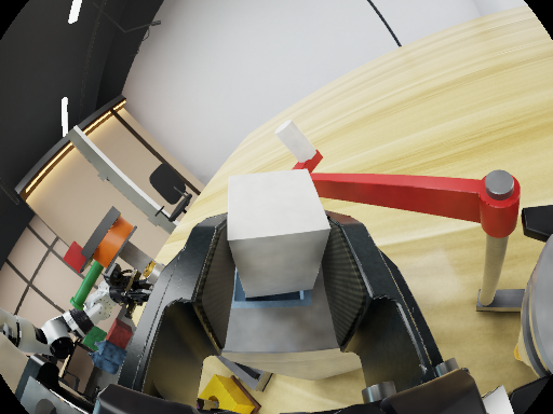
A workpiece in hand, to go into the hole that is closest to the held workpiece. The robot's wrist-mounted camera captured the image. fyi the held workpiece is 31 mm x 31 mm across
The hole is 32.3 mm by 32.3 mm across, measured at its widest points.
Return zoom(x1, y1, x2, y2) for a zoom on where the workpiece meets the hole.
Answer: zoom(190, 120, 390, 320)
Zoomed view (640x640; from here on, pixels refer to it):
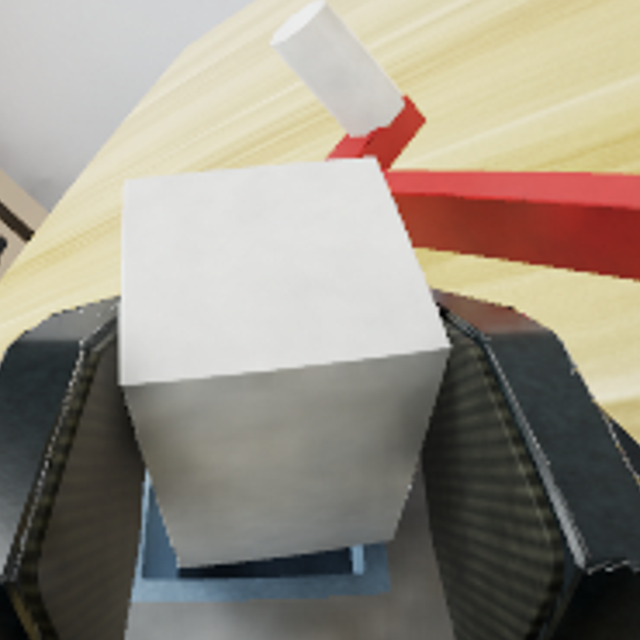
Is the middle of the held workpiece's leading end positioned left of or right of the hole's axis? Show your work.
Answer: Leading end at (272,465), hole at (251,483)
Gap along the axis ≈ 2.5 mm
Pushed straight in, it lands at (273,473)
Its miss has a component of 23.9 px right
Scale that way ≈ 6.43 px/mm
Offset = 23.9 / 6.43 = 3.7 mm
=> Right
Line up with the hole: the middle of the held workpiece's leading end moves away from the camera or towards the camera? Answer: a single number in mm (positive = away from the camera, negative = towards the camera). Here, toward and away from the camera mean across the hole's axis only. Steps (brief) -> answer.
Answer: Leading end at (272,465), hole at (251,483)
Gap along the axis ≈ 2.5 mm
Pushed straight in, it lands at (273,473)
Its miss has a component of 6.8 px away from the camera
Scale that way ≈ 5.42 px/mm
Offset = 6.8 / 5.42 = 1.3 mm
=> -1.3
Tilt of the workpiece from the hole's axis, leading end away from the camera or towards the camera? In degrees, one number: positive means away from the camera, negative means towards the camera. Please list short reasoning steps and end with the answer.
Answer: If it were straight, the workpiece would be seen about 32° from end-on
It's seen about 30° from end-on
Its rear end leans 32 - 30 = 2° towards the camera, so its leading end points away from the camera
=> 2
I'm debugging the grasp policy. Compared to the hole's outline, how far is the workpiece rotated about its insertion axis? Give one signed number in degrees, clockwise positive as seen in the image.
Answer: -7°
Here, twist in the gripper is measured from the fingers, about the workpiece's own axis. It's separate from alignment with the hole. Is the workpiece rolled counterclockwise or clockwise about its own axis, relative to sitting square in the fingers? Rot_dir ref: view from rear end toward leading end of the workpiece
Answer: Counterclockwise
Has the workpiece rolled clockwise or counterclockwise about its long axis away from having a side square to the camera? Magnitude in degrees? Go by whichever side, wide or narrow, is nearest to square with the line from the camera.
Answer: Counterclockwise, 7°
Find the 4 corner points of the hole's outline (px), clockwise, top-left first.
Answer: (157,405), (347,396), (364,572), (140,579)
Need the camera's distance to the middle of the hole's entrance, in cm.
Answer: 11.2 cm
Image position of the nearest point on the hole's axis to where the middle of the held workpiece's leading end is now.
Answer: (249,475)
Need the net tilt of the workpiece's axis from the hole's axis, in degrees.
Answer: 4°
